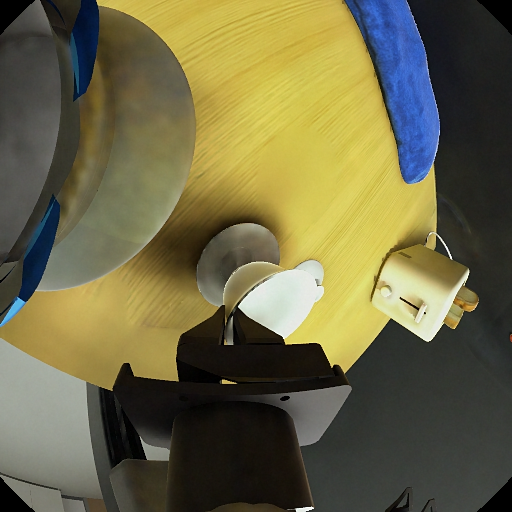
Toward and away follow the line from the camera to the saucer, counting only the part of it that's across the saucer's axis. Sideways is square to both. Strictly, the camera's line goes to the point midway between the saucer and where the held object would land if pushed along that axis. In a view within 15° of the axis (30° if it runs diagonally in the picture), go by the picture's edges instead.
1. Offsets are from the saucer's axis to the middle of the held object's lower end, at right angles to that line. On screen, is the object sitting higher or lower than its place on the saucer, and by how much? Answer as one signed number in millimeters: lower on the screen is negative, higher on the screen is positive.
-6 mm

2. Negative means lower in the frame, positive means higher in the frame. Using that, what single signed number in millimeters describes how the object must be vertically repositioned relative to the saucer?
+6 mm

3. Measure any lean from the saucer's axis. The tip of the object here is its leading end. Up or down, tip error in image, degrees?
Up 4°

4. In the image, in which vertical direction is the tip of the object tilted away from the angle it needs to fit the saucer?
Up

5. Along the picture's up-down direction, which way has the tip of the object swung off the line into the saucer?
Upward

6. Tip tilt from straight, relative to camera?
5° toward the camera.

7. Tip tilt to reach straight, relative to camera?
5° away from the camera.

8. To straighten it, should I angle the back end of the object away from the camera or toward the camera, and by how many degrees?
Toward the camera, 5 degrees
